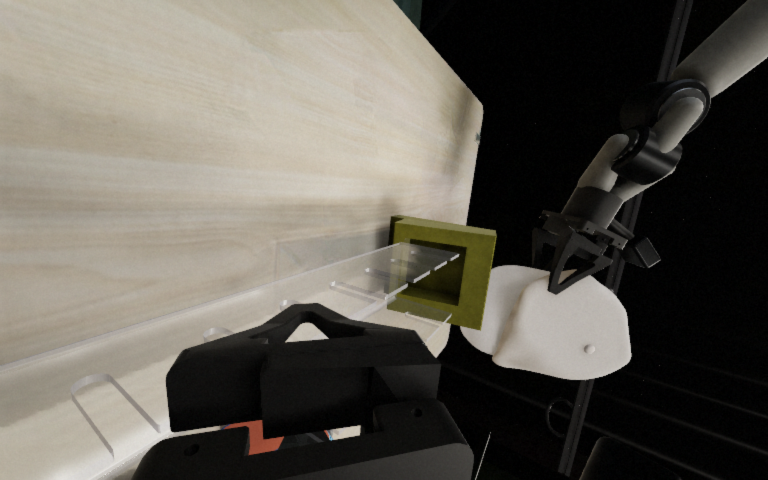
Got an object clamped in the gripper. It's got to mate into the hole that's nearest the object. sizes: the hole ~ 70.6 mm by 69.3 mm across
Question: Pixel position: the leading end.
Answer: x=424, y=277
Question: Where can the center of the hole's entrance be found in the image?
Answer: x=431, y=271
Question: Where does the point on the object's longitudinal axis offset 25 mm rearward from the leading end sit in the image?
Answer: x=414, y=283
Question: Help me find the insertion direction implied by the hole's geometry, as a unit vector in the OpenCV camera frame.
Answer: [0.33, -0.17, 0.93]
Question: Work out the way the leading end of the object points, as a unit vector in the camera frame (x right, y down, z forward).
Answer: [0.53, -0.14, 0.84]
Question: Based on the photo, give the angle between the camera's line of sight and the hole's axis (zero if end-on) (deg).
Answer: 19
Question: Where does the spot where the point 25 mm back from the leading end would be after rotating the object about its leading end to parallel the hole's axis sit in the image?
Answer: x=419, y=284
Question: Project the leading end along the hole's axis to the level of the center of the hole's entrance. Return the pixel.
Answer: x=428, y=271
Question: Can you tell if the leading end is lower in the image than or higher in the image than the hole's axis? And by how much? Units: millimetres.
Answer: 0.3 mm lower
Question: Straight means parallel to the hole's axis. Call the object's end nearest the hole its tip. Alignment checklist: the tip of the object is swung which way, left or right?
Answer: right
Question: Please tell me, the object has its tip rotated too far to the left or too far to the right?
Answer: Too far to the right.
